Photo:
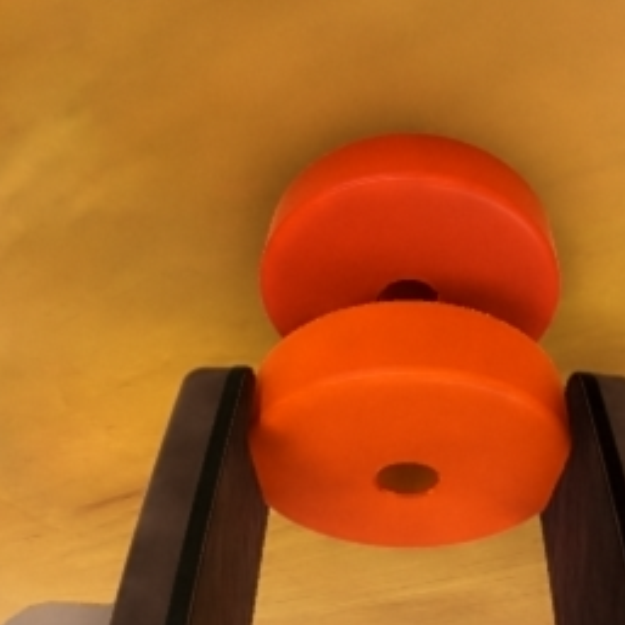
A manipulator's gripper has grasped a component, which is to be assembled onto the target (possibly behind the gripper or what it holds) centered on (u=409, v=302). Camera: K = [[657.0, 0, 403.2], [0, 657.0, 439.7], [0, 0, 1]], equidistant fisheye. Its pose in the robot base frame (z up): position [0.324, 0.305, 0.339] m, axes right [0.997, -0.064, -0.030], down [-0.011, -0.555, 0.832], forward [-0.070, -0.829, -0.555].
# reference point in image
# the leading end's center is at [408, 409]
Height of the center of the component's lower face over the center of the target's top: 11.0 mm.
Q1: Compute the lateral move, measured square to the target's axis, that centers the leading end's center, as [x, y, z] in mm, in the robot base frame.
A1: [0.3, 6.7, 0.0]

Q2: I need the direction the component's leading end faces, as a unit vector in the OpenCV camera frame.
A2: [0.01, -0.83, 0.56]

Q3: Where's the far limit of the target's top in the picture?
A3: [406, 396]

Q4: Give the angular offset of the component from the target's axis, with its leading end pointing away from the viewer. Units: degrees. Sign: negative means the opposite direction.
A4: 0

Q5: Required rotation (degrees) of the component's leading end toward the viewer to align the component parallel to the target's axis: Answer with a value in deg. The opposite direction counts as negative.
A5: 0

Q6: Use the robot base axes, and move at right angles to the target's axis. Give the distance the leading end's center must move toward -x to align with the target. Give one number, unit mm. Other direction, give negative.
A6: -0.3

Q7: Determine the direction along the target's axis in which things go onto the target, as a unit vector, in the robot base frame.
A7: [0.00, 0.00, -1.00]

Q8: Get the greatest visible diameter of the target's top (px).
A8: 302

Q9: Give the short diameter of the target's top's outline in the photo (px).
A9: 219

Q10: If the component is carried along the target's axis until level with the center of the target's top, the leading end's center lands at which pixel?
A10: [410, 340]

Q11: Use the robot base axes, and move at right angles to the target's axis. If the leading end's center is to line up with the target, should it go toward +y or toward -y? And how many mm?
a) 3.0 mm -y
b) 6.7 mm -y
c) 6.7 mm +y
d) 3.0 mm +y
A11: c

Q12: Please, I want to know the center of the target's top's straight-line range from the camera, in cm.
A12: 7.9 cm

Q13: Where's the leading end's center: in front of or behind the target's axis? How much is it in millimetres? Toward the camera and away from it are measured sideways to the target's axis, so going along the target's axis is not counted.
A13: 6.7 mm behind

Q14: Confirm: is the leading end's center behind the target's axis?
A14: Yes
